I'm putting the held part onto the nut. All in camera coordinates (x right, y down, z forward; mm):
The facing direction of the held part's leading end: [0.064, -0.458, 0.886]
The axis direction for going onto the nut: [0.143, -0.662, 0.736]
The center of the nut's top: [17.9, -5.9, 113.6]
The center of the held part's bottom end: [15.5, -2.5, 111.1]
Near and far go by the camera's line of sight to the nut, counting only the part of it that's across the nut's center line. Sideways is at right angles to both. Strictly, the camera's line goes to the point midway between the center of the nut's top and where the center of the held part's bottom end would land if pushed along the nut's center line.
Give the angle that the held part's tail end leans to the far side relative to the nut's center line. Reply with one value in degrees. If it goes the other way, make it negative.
-14
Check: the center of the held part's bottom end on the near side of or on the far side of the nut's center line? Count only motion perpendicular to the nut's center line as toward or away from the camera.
far side
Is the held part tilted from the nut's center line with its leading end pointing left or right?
left
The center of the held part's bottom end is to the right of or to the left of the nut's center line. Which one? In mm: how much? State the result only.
1.8 mm left
